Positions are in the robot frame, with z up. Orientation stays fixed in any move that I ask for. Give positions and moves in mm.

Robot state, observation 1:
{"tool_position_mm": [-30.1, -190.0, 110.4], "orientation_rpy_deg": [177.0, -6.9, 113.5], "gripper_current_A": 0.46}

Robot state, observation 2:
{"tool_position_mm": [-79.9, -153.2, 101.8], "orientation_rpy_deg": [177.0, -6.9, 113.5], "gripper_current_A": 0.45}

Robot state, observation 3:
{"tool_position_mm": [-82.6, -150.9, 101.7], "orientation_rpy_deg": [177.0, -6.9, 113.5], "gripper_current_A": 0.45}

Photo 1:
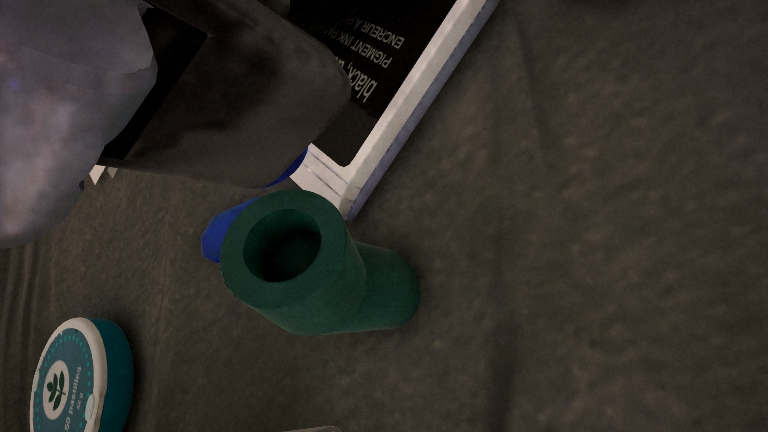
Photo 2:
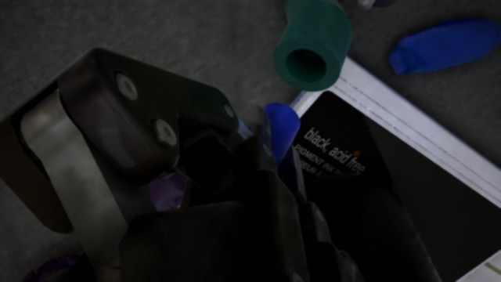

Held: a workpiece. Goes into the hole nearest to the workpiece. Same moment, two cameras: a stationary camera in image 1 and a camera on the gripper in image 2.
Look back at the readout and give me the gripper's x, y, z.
[-82.6, -150.9, 101.7]
